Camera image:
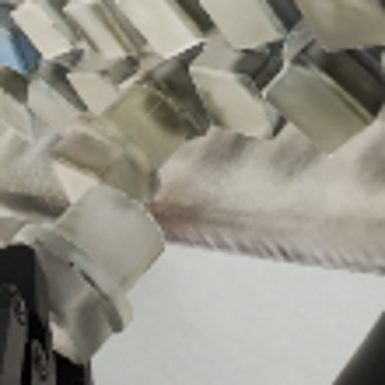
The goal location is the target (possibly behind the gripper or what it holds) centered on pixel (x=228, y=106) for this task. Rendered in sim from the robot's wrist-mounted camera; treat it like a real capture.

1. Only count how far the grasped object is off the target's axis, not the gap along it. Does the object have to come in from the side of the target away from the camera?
No
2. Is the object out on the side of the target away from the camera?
No
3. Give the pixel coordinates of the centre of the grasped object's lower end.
[128, 216]
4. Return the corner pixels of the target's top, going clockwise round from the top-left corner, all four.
[184, 67], [248, 80], [272, 145], [209, 128]
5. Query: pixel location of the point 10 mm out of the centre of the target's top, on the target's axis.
[201, 135]
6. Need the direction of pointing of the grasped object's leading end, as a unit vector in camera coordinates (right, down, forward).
[0.66, -0.63, 0.41]
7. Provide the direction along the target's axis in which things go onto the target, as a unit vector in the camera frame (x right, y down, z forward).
[0.68, -0.61, 0.40]
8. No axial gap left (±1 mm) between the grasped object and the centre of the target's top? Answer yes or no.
no
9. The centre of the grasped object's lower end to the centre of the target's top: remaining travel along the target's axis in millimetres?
36.7 mm
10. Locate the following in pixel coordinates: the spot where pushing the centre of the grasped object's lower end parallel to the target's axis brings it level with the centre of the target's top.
[235, 99]
